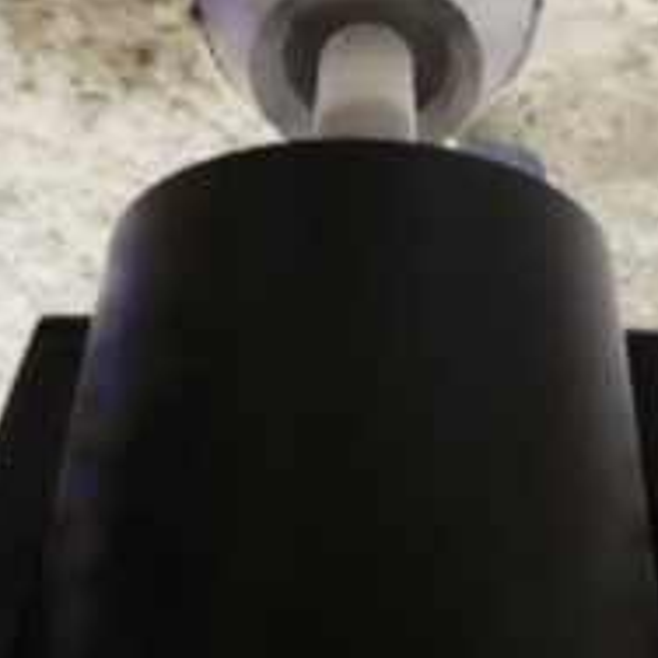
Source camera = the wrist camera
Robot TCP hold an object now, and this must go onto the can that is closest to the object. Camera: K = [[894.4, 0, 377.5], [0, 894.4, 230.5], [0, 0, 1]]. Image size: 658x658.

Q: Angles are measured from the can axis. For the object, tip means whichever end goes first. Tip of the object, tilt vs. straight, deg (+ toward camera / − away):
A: 16°
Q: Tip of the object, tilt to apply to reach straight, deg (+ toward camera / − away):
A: -16°
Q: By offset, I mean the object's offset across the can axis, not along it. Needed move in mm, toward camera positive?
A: 4 mm
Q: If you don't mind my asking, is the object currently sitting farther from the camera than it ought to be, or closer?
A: farther
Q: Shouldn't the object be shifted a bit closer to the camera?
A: Yes
